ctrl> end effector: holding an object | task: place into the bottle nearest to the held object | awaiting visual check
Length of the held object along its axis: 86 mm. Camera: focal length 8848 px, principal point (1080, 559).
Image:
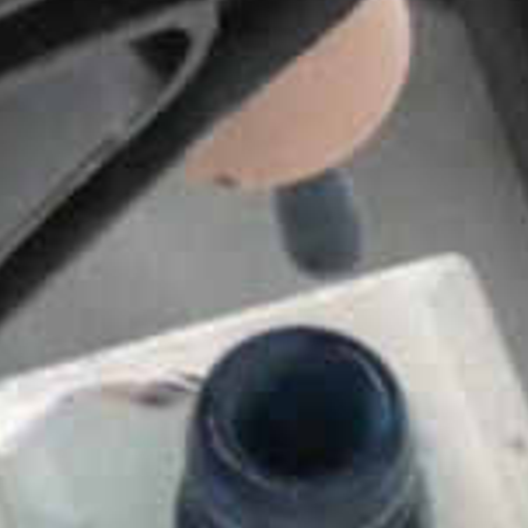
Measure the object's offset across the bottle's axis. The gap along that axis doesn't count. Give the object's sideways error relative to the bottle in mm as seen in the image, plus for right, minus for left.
+1.3 mm
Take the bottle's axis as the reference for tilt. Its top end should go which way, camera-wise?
Away from the camera.
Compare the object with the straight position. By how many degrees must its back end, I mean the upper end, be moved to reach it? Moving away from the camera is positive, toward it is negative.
+6°
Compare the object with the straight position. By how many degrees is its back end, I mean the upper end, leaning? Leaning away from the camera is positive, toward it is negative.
-6°
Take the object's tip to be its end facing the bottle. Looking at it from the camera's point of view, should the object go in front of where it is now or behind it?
front
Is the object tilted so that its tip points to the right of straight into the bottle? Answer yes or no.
yes
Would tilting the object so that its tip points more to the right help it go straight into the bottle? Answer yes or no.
no
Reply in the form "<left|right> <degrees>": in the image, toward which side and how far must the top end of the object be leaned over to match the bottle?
right 9
